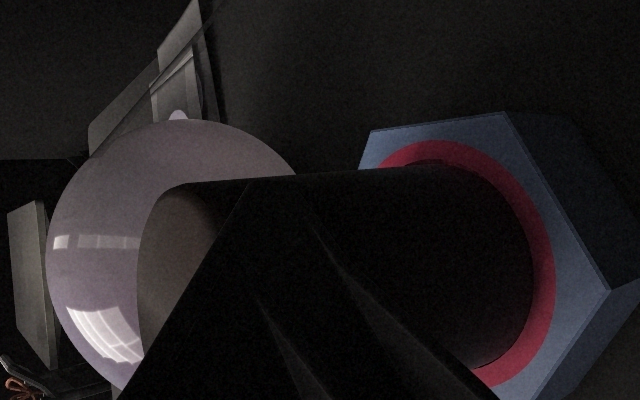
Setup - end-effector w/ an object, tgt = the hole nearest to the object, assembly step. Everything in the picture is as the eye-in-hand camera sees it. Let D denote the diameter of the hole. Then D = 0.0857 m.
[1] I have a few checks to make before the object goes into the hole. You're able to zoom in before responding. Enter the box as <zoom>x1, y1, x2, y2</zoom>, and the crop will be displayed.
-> <zoom>270, 30, 640, 400</zoom>
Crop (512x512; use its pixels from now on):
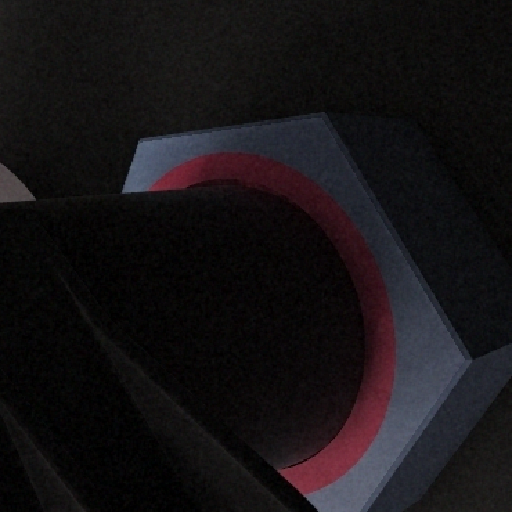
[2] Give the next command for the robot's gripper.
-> Move the object 4 mm away from the camera. Then push it straight in.
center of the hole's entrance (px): (224, 323)
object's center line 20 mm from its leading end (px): (185, 334)
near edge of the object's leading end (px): (360, 294)
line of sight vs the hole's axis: 40.4°
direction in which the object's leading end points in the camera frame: [0.78, -0.05, 0.62]
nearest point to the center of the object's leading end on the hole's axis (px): (220, 324)
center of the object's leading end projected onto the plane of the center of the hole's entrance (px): (235, 323)
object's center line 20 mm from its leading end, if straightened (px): (184, 335)
